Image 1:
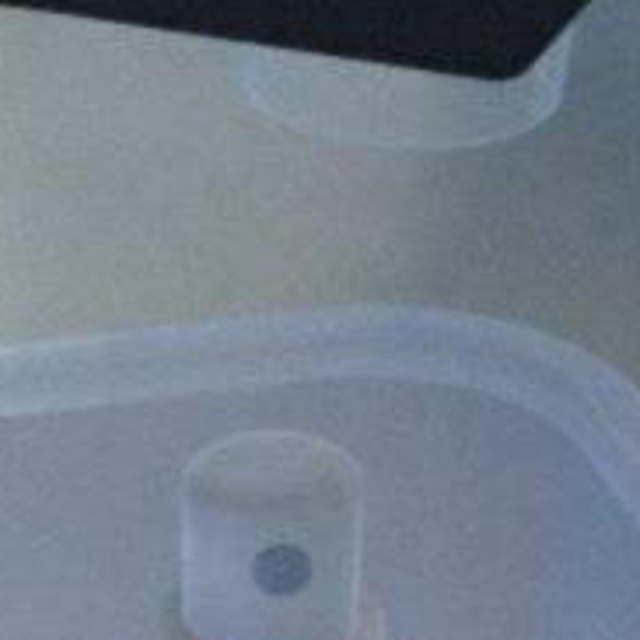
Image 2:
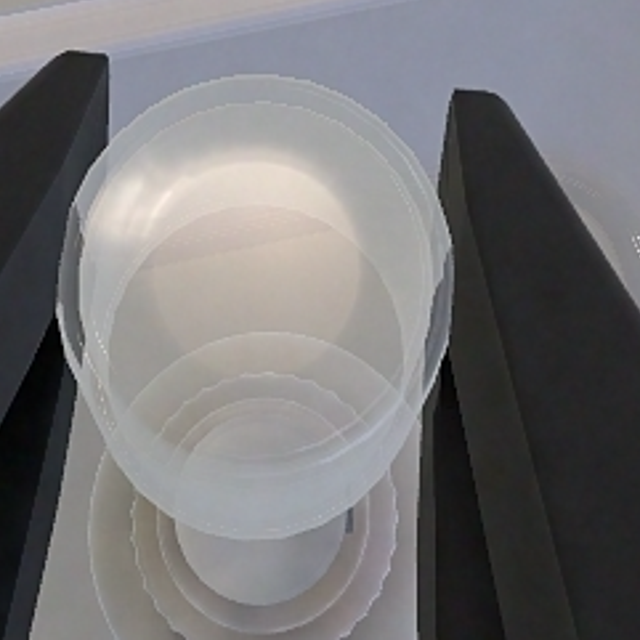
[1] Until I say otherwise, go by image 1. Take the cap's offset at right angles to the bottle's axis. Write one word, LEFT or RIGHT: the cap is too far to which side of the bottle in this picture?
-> RIGHT
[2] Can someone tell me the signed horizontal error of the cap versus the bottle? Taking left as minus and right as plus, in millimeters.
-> +7.8 mm
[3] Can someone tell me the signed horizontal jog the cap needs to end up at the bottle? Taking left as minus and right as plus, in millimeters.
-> -7.8 mm
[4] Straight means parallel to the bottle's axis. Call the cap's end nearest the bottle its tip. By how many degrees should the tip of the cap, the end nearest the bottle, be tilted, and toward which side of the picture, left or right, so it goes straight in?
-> 4.1° to the right
